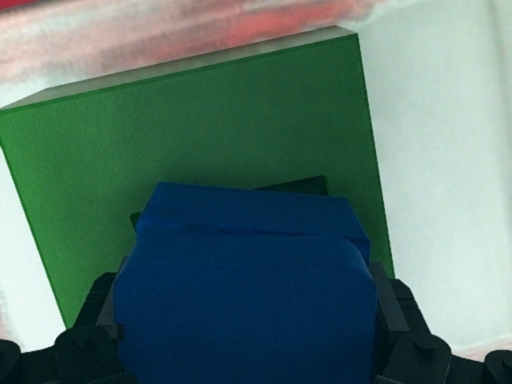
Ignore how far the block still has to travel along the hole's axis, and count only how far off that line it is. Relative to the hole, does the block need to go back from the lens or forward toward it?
Back from the lens, 3.6 mm.
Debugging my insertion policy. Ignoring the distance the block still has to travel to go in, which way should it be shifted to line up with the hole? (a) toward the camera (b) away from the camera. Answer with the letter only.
b
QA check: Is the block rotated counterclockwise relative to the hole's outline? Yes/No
No
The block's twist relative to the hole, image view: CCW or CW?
CW
